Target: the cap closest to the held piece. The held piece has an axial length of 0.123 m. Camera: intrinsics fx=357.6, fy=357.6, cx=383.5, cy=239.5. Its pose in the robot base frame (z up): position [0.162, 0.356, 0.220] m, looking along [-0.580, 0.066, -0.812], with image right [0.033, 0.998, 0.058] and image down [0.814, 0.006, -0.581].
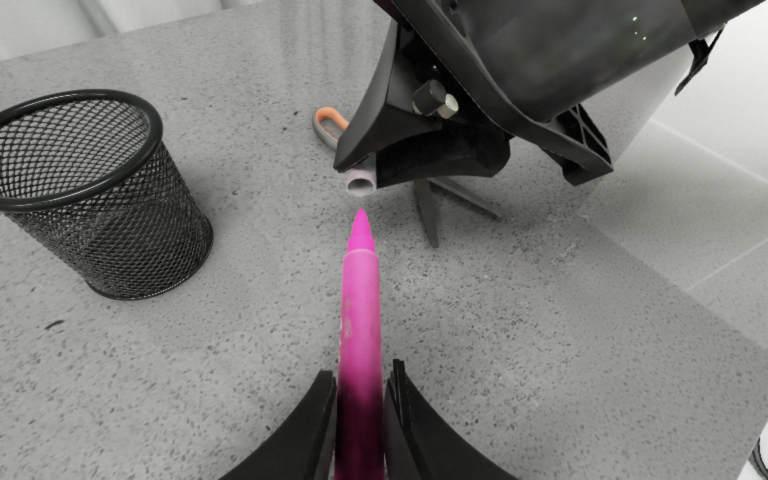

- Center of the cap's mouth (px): (360, 187)
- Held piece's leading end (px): (361, 209)
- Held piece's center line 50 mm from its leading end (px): (360, 316)
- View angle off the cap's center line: 48°
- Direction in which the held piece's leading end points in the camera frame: [-0.03, -0.84, 0.54]
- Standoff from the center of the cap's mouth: 17.9 mm
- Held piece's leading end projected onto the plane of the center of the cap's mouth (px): (361, 179)
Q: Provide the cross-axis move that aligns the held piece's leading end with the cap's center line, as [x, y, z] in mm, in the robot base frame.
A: [-0.2, -0.4, -5.2]
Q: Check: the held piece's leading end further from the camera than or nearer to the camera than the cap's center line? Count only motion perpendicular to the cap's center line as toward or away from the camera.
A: Nearer
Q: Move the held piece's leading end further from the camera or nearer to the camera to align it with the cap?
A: Further
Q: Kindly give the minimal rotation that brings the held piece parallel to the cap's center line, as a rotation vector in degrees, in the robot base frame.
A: [0, -1, 0]
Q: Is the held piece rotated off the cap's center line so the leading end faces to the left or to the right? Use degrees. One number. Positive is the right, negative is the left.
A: 0
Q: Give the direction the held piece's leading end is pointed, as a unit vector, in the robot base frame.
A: [-1.00, 0.00, 0.05]
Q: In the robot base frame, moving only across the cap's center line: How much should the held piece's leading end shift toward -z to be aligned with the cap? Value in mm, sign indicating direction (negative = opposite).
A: 5.2
